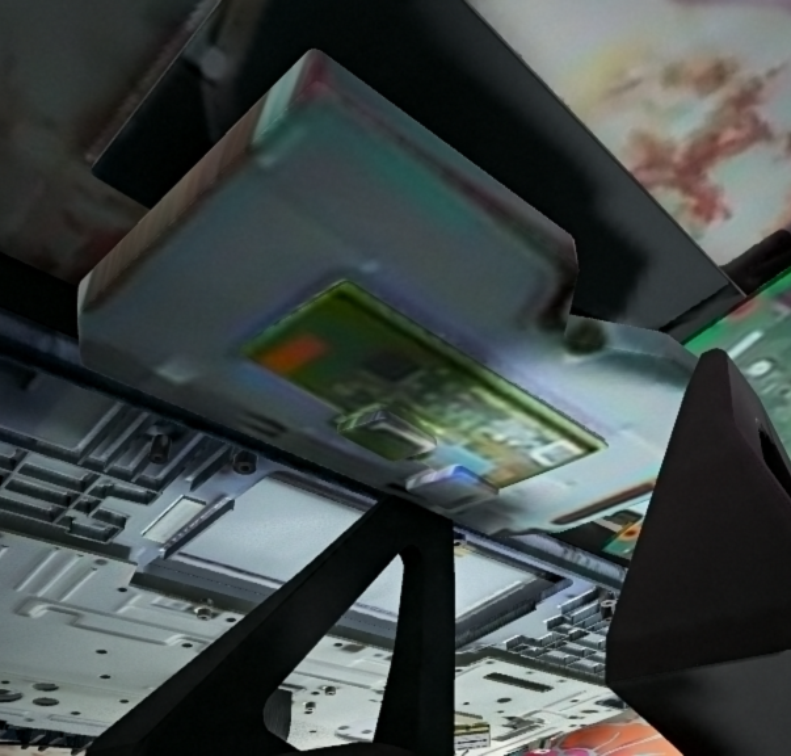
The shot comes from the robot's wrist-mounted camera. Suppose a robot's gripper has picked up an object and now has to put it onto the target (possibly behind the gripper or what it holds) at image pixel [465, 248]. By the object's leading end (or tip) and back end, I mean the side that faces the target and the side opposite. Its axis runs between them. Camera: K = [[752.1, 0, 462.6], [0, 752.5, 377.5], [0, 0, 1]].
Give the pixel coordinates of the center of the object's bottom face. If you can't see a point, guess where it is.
(466, 378)
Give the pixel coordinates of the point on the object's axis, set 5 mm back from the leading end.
(468, 402)
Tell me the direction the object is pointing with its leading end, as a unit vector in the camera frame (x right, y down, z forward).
[-0.05, -0.82, 0.57]
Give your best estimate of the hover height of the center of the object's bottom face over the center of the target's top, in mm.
34 mm
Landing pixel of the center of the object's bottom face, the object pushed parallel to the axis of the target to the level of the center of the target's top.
(451, 256)
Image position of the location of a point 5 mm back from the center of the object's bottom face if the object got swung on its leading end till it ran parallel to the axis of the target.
(469, 400)
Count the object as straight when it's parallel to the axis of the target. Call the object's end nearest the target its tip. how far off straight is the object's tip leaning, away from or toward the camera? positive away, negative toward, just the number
-6°
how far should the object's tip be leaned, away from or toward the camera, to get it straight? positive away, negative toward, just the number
+6°
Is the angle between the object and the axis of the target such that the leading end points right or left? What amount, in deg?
Right, 3°
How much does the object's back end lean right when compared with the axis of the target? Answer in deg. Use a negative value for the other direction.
-3
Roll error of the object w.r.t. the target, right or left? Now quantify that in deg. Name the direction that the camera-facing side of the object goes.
Right, 1°
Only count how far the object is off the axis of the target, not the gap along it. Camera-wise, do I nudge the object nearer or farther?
nearer
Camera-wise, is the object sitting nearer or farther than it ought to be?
farther
